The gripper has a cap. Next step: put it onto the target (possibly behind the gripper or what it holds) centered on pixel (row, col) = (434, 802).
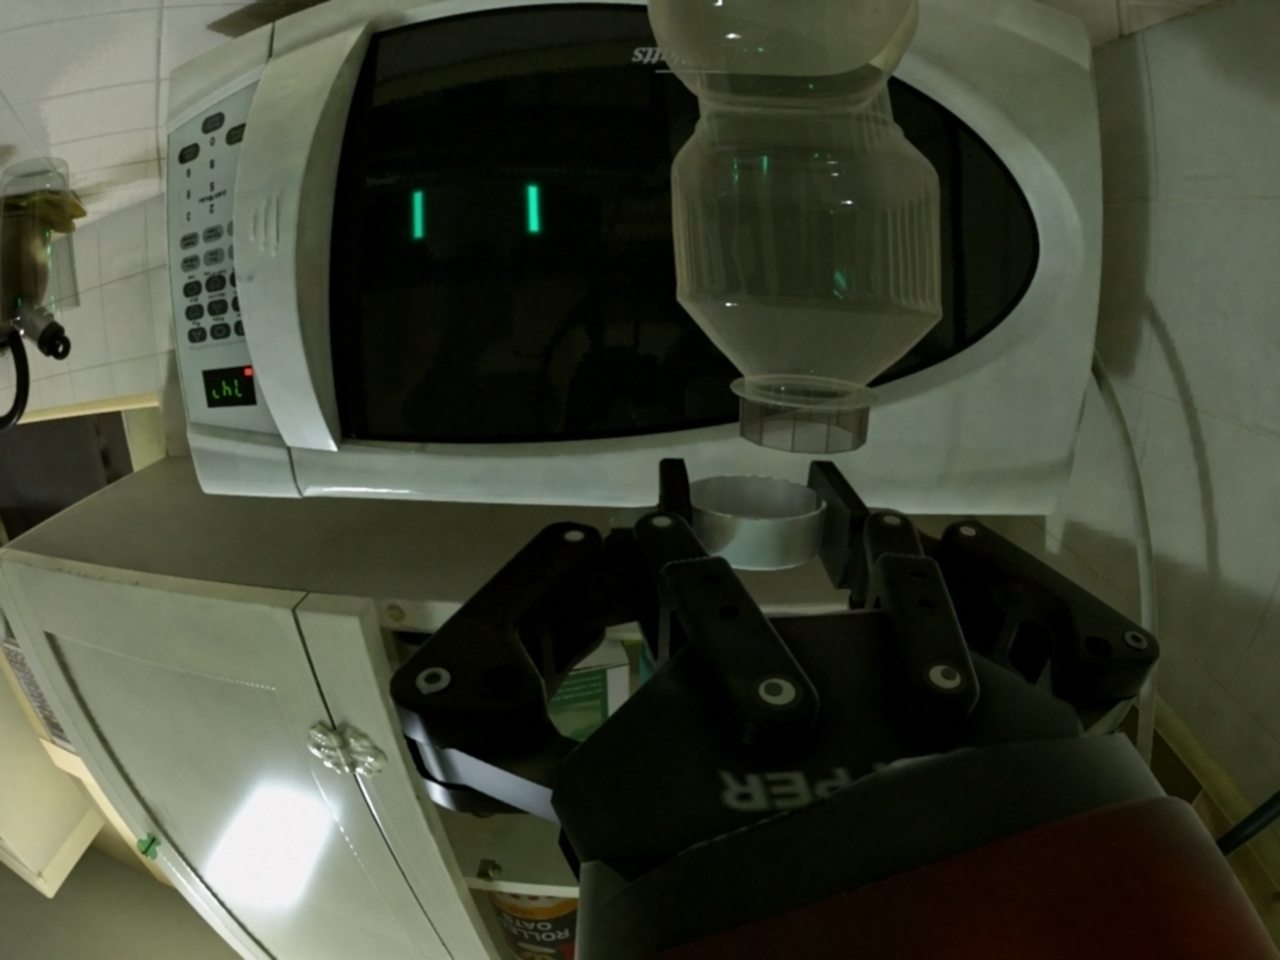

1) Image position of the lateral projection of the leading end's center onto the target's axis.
(796, 495)
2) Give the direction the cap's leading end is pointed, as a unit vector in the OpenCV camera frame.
[0.01, -0.96, -0.28]
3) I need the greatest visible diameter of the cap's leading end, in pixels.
146
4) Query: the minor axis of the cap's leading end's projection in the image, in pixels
44
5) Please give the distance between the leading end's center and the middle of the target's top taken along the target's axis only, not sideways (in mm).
17
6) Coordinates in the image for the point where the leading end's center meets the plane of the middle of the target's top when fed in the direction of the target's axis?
(757, 433)
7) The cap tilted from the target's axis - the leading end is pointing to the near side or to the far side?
far side
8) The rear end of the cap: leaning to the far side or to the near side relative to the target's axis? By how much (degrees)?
4° to the near side
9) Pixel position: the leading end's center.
(753, 494)
